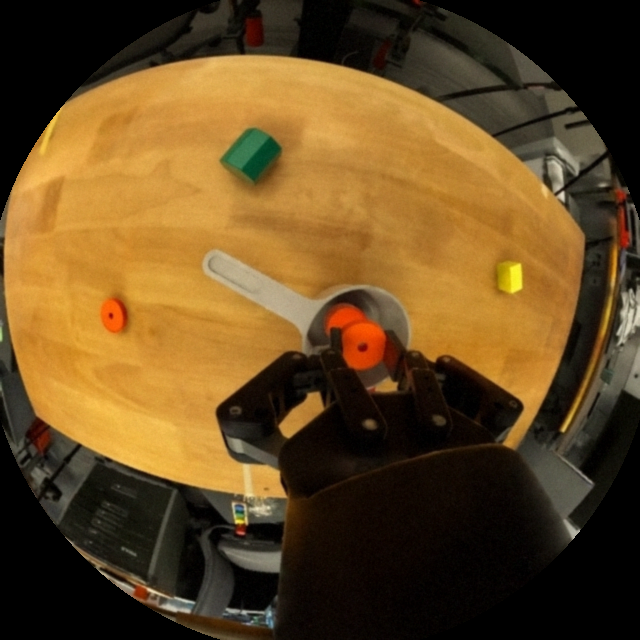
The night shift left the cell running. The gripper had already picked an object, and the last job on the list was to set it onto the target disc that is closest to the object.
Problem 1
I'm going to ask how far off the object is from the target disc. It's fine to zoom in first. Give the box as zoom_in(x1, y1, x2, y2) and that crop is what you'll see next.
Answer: zoom_in(320, 270, 430, 380)
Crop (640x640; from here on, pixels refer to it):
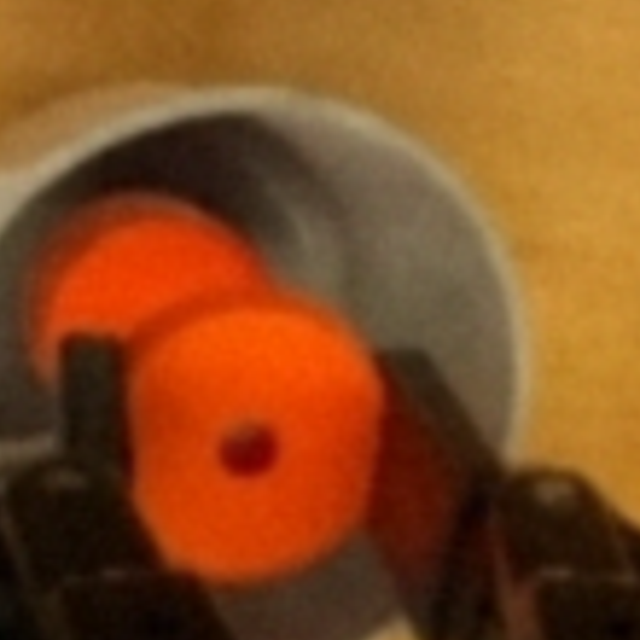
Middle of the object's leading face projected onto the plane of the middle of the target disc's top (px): [166, 338]
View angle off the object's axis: 28 deg
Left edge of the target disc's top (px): [41, 343]
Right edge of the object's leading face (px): [376, 419]
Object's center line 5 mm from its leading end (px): [240, 436]
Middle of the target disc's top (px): [164, 338]
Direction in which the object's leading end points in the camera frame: [0.02, -0.36, 0.93]

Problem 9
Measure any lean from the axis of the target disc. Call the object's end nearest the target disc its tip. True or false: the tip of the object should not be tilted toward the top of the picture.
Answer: True

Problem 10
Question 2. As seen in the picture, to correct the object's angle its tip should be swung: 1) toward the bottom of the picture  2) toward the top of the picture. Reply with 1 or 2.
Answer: 1
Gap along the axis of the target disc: 34 mm
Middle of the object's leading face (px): [235, 418]
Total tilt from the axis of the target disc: 11 deg
